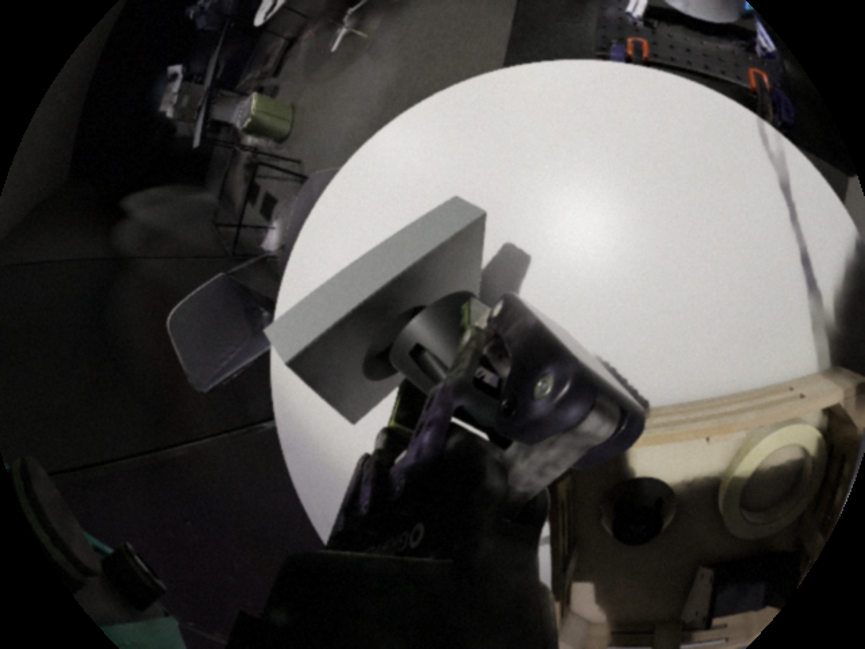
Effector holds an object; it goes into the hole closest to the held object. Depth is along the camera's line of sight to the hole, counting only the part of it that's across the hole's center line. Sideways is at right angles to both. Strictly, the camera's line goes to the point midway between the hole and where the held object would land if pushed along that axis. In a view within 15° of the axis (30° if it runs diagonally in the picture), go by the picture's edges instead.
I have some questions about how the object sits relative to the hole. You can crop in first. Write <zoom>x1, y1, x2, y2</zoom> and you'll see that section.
<zoom>250, 160, 540, 450</zoom>
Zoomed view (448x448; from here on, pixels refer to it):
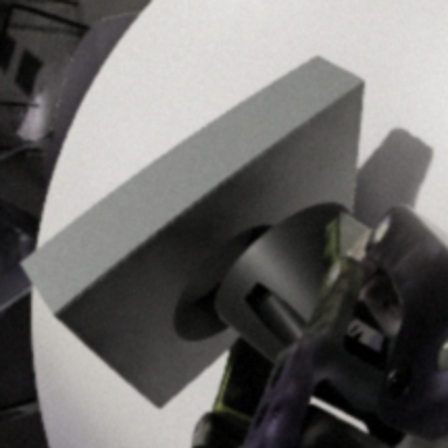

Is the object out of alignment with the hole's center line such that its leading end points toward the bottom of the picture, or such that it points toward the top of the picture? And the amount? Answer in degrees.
9° up

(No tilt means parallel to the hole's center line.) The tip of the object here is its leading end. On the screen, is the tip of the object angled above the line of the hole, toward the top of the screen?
Yes

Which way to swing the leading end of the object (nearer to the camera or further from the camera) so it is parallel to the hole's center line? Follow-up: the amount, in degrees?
0°

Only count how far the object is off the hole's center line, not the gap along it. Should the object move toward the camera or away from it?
away

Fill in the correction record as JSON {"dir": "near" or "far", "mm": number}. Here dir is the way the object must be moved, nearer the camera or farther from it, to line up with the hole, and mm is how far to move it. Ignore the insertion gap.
{"dir": "far", "mm": 23.2}

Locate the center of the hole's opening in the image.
(232, 286)

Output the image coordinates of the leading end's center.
(286, 266)

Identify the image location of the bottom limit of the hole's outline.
(184, 340)

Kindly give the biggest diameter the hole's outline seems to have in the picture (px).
147

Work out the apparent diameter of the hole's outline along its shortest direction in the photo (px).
66

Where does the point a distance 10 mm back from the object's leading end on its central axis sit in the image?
(302, 285)

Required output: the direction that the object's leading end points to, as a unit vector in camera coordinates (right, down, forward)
[-0.58, -0.69, 0.42]

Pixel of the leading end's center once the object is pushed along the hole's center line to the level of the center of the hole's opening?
(246, 232)
